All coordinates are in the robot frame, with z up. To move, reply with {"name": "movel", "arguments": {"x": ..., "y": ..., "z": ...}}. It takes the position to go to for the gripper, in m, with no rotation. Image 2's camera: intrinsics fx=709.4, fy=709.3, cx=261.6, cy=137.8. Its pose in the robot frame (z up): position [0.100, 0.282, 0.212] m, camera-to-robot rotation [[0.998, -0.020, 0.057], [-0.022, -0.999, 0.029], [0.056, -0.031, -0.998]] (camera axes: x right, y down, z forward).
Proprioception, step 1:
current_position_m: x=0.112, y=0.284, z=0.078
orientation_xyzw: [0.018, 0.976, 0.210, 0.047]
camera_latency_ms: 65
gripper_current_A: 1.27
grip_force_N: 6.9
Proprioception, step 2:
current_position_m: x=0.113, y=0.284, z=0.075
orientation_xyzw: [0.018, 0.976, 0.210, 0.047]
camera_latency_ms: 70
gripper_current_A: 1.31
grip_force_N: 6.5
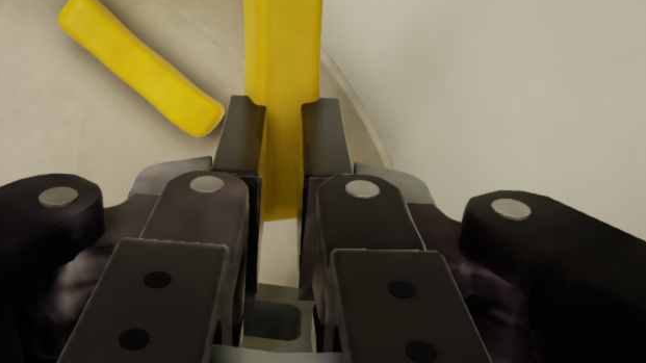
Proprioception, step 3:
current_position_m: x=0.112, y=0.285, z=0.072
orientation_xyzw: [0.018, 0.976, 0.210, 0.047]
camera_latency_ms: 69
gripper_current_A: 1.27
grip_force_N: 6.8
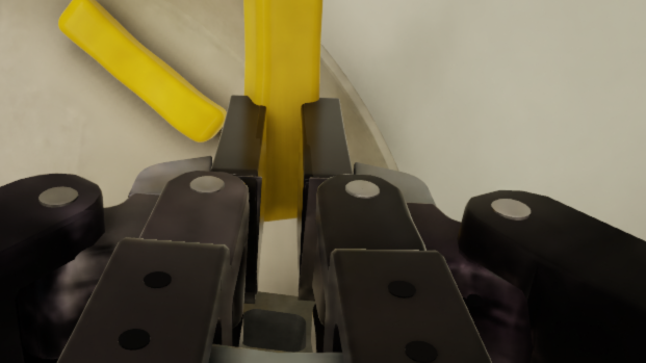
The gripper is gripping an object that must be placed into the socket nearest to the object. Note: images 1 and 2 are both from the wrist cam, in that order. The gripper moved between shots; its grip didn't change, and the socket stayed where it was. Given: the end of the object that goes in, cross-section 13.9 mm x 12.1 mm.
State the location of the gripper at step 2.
x=0.113, y=0.284, z=0.075
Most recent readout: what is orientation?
[0.018, 0.976, 0.210, 0.047]
